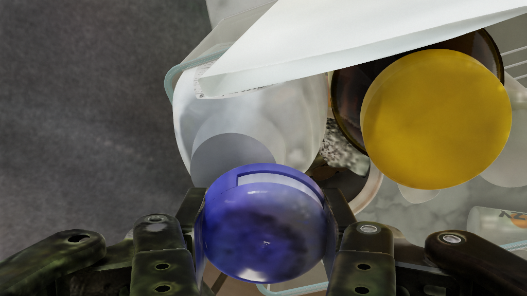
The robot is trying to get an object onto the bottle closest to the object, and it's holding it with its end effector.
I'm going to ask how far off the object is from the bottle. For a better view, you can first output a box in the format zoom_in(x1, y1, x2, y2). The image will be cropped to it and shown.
zoom_in(70, 46, 320, 296)
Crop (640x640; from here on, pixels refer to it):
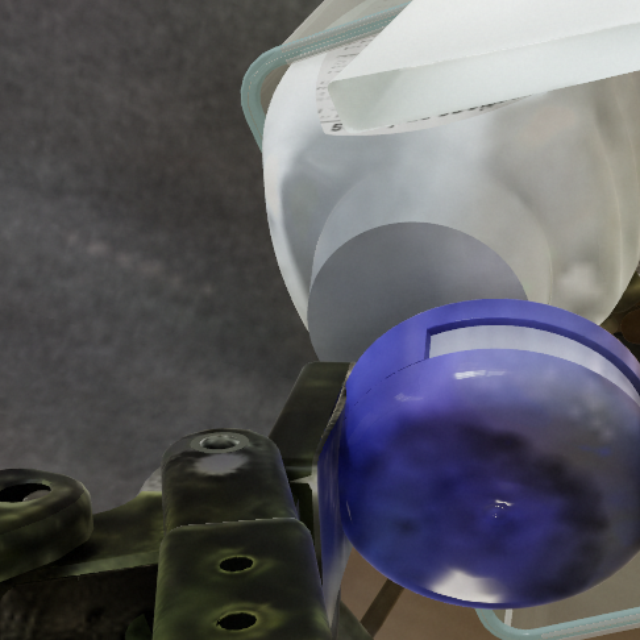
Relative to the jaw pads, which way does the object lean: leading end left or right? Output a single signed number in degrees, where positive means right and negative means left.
1
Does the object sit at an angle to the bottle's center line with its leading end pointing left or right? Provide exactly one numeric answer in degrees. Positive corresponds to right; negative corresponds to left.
-6
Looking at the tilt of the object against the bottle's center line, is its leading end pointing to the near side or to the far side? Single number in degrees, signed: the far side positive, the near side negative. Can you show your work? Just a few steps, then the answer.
Leading end at (498,422)
10 mm back along its center line: (497,479)
If it were straight, that would be at (491,468)
The difference has a component of 10.7 px to the far side
At about 6.88 px/mm, that's 10.7 / 6.88 = 1.6 mm
Its back end leans asin(1.6 / 10) = 9° that way, so its leading end points to the near side
Answer: -9
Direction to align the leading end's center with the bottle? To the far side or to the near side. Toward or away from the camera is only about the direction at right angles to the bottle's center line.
near side
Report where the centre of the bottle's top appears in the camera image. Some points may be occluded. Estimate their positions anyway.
(418,326)
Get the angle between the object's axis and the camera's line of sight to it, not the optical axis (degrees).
43
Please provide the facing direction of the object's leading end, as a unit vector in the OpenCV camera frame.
[0.01, -0.58, 0.81]
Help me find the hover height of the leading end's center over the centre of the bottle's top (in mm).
11.9
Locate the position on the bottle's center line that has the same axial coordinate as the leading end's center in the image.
(405,371)
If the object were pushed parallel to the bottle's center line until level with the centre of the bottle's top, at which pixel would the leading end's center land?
(506,374)
